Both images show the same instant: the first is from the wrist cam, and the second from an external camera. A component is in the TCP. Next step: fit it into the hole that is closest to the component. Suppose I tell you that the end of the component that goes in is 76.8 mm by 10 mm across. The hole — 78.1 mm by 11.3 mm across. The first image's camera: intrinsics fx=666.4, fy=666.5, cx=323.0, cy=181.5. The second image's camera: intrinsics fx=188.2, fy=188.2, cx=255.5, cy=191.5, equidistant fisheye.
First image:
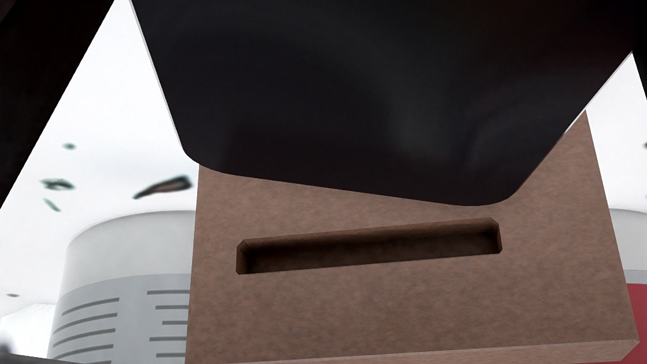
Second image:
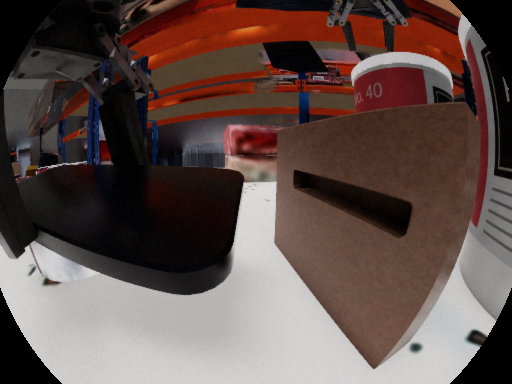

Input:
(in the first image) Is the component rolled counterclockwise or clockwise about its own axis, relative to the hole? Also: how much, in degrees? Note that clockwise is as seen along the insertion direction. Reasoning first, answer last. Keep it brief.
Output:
Across its leading end, its midline runs from [215, 156] to [474, 191]
Matched to the hole, that would run from [213, 174] to [473, 173]
So it's rolled about 9° clockwise
So: clockwise, 9°

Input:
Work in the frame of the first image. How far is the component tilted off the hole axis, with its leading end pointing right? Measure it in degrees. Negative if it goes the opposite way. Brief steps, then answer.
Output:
Leading end at [344, 173]
50 mm back along its center line: [366, 60]
If it were straight, that would be at [301, 48]
The difference has a component of 57.3 px right
At about 5.66 px/mm, that's 57.3 / 5.66 = 10.1 mm
Its rear end leans asin(10.1 / 50) = 12° that way, so its leading end points left
So: -12

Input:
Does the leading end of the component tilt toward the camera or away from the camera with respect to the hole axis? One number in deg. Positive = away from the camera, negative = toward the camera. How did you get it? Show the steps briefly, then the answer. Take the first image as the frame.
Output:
Leading end at [344, 173]
50 mm back along its center line: [366, 60]
If it were straight, that would be at [301, 48]
The difference has a component of 29.1 px toward the camera
At about 4.5 px/mm, that's 29.1 / 4.5 = 6.5 mm
Its rear end leans asin(6.5 / 50) = 7° that way, so its leading end points away from the camera
So: 7

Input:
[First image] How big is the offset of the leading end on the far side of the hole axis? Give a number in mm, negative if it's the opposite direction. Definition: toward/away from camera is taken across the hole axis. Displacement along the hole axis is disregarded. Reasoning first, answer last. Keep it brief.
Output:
The first image: leading end at [344, 173], hole at [364, 246]
The second image: leading end at [240, 208], hole at [331, 192]
Let g be the gap along the axis, d the offset away from the first image's camera, and s the offset to the right in the first image
s ≈ 1.7 mm
In the first image it looks 18.1 mm out along the axis: 0.38 g + 0.93 d - 0.01 s = 18.1
In the second image it looks 32.2 mm out along the axis: 0.8 g - 0.01 d + 0.6 s = 32.2
Solving: g = 39.0 mm, d = 3.5 mm
So: 3.5
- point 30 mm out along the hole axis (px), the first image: [348, 204]
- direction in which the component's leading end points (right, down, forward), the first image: [-0.05, 0.39, 0.92]
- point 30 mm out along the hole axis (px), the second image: [265, 196]
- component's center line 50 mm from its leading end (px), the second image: [125, 197]
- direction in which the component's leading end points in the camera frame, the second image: [1.00, 0.07, 0.03]
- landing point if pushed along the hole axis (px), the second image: [330, 201]
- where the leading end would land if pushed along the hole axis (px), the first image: [365, 233]

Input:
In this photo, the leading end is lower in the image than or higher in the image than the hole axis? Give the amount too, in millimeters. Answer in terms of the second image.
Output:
lower, 3.7 mm

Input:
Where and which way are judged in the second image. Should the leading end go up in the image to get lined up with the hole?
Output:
yes
